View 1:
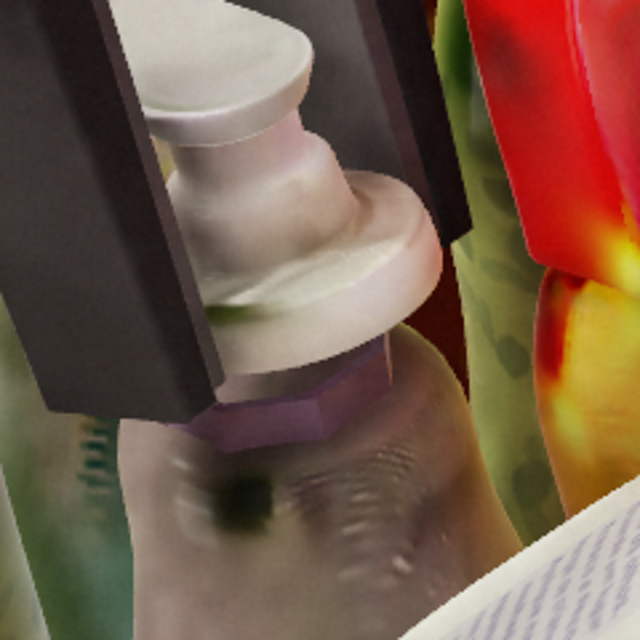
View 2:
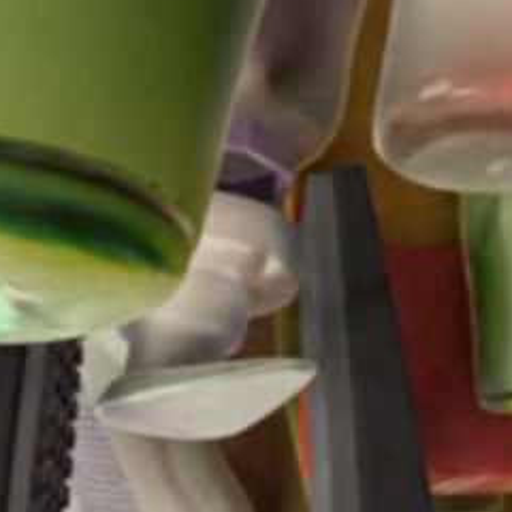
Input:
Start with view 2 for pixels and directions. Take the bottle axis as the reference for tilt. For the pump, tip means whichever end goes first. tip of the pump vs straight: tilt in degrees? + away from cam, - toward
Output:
+8°

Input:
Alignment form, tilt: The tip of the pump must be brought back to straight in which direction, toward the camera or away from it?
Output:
The tip must be brought back 8° toward the camera.

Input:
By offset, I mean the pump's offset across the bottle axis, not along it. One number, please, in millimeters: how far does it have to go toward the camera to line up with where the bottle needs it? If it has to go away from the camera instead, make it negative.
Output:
+6.0 mm
